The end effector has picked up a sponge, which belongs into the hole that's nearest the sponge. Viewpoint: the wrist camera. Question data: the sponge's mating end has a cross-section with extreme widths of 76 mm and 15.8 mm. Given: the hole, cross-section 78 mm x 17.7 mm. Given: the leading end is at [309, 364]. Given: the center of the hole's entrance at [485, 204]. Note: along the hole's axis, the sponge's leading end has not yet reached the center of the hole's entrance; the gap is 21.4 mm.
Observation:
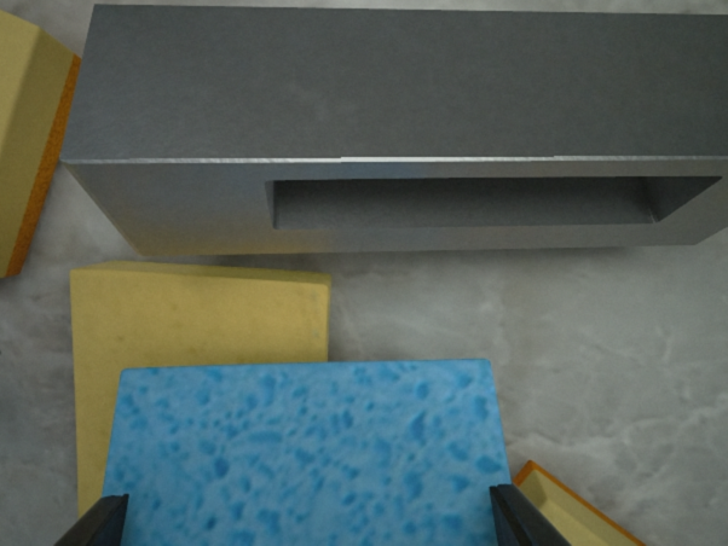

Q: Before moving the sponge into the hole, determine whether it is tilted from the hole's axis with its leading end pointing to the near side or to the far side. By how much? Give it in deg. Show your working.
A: If it were straight, the sponge would be seen about 79° from end-on
It's seen about 79° from end-on
Its tail end leans 79 - 79 = 0°
Answer: 0°
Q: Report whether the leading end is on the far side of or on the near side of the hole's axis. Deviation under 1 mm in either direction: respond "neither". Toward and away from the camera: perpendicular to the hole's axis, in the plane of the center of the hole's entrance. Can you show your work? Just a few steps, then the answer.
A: Leading end at [309, 364], hole at [485, 204]
Gap along the axis ≈ 21.4 mm
Pushed straight in, it lands at [308, 273]
Its miss has a component of 51.7 px to the far side
Scale that way ≈ 1.99 px/mm
Offset = 51.7 / 1.99 = 26.0 mm
Answer: far side
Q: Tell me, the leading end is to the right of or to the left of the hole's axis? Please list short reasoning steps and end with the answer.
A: Leading end at [309, 364], hole at [485, 204]
Gap along the axis ≈ 21.4 mm
Pushed straight in, it lands at [308, 273]
Its miss has a component of 179.5 px left
Scale that way ≈ 4.79 px/mm
Offset = 179.5 / 4.79 = 37.5 mm
Answer: left
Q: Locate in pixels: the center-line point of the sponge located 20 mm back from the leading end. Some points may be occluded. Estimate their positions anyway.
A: [311, 463]
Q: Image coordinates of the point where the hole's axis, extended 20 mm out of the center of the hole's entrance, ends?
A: [505, 310]
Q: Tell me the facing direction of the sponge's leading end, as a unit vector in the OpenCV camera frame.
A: [-0.04, -0.91, 0.40]
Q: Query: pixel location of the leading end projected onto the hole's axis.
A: [507, 318]
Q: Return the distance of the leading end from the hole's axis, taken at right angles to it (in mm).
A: 45.6 mm
